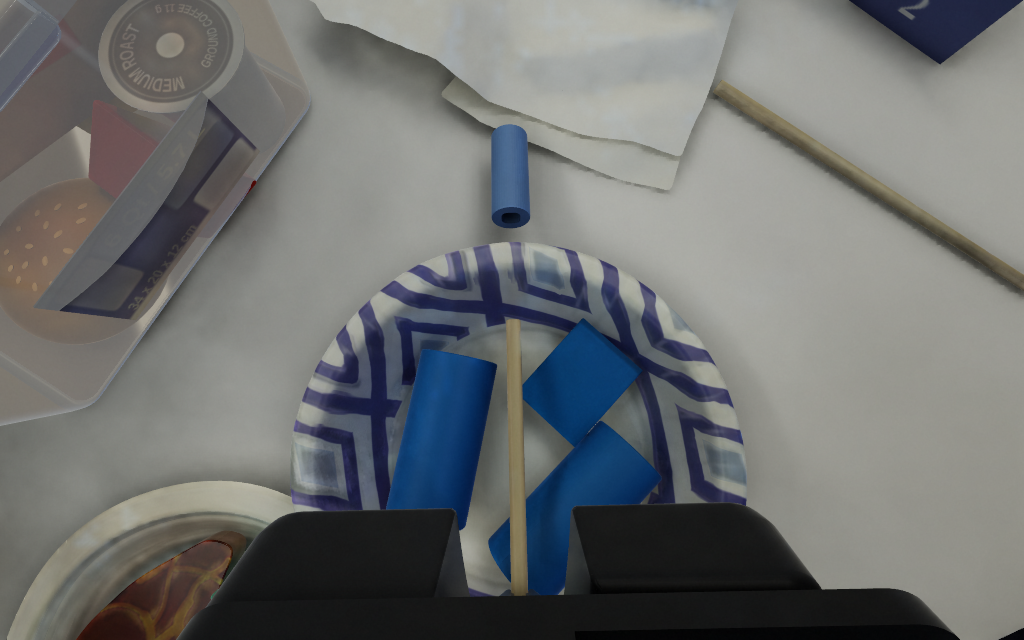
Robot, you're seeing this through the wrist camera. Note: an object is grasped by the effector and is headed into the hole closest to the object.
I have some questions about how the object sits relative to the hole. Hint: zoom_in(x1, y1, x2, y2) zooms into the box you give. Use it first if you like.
zoom_in(370, 150, 630, 410)
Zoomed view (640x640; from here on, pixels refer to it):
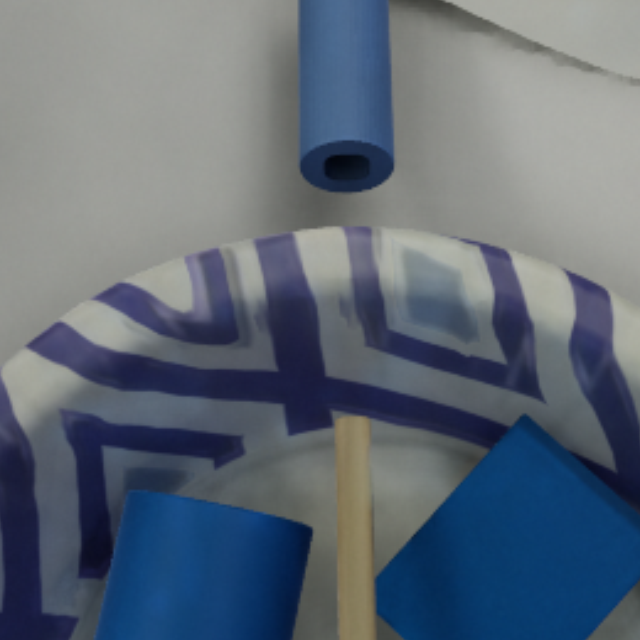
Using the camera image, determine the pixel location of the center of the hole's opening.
(346, 167)
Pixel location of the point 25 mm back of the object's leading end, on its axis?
(356, 592)
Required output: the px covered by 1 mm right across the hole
6.4
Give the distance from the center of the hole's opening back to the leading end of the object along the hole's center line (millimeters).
40.9 mm
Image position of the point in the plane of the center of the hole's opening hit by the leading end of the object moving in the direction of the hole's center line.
(347, 179)
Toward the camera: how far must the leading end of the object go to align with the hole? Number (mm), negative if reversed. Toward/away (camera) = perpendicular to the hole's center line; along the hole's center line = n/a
+3.3
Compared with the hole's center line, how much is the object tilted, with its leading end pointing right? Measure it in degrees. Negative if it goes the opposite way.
-0.1
